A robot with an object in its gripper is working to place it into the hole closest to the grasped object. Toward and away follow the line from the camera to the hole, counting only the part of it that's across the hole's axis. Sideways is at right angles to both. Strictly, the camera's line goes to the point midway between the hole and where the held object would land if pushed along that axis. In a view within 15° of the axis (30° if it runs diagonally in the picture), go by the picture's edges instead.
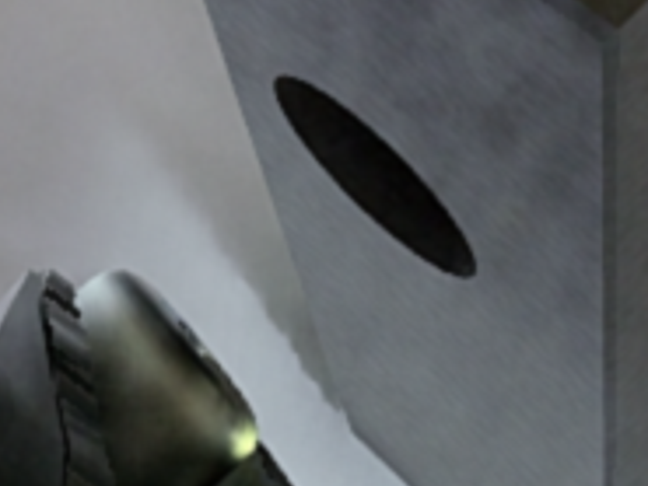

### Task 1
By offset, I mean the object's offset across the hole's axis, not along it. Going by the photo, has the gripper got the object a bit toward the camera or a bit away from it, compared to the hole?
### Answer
A bit away from the camera, 3.1 mm.

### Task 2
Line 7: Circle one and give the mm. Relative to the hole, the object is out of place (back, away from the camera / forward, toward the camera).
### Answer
Back, away from the camera, 3.1 mm

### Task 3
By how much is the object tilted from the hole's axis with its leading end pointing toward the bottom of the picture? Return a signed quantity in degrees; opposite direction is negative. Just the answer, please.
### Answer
4

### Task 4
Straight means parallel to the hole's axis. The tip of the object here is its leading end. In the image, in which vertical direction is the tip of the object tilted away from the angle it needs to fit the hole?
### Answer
Down

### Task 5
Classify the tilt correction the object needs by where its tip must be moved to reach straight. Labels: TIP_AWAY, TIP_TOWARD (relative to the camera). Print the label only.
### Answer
TIP_AWAY

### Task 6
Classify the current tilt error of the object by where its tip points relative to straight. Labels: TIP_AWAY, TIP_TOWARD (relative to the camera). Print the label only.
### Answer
TIP_TOWARD

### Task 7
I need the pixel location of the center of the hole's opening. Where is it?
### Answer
(372, 176)

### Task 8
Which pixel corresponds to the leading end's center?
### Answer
(197, 343)

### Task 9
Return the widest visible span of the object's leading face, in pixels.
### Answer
232 px

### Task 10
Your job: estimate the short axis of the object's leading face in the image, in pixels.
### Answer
16 px

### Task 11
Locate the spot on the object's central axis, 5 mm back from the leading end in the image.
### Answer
(137, 394)

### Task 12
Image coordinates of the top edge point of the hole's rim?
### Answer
(275, 79)

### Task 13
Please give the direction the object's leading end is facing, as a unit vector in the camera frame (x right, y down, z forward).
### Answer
[0.76, -0.65, 0.00]

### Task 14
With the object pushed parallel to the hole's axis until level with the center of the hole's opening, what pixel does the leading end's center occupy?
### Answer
(362, 183)

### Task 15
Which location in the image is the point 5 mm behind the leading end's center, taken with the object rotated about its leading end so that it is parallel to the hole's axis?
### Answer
(141, 398)
